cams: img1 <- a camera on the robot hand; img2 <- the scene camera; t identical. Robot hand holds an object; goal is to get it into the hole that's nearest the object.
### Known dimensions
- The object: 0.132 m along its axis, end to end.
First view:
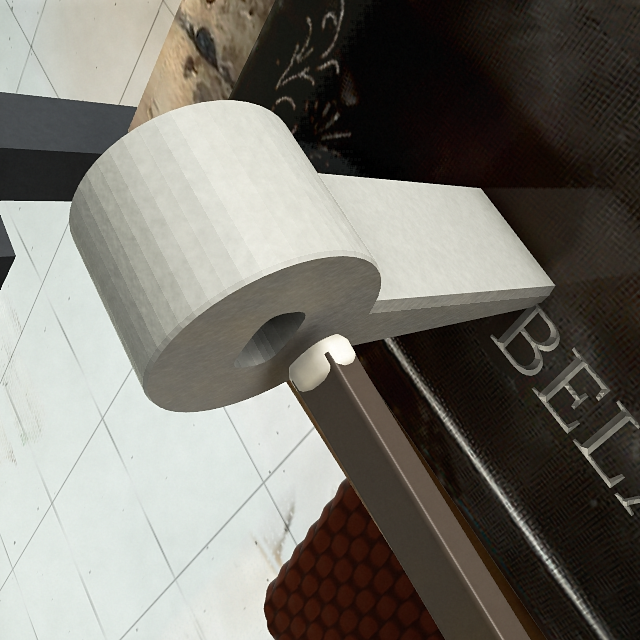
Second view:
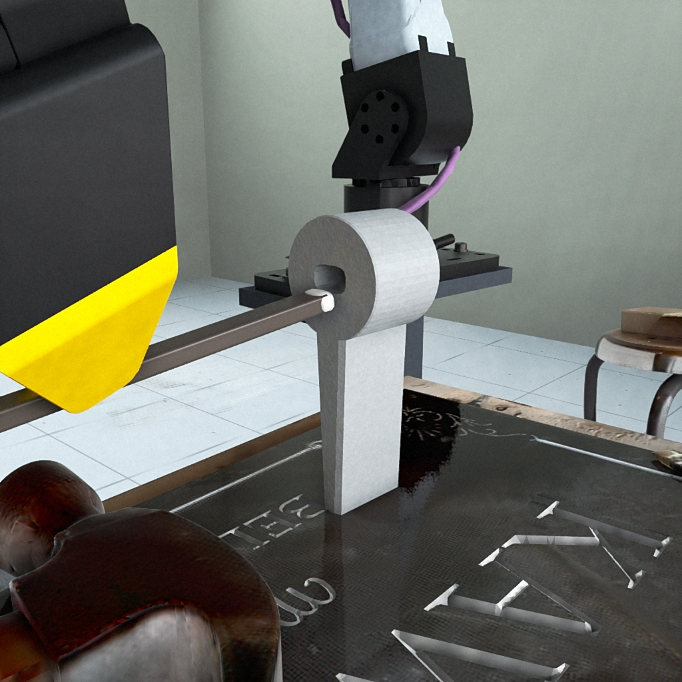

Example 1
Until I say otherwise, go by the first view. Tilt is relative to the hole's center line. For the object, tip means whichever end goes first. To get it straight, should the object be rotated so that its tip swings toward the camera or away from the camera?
Away from the camera
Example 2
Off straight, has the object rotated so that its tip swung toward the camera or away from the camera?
Toward the camera
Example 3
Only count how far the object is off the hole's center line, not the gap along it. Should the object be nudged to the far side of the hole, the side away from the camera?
No
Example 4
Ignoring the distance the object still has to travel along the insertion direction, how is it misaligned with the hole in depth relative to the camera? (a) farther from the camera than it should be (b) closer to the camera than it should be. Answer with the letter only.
a
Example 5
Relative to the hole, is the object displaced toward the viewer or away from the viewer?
Away from the viewer
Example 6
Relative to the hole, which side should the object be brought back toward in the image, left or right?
Left
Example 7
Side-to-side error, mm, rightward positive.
4.0 mm
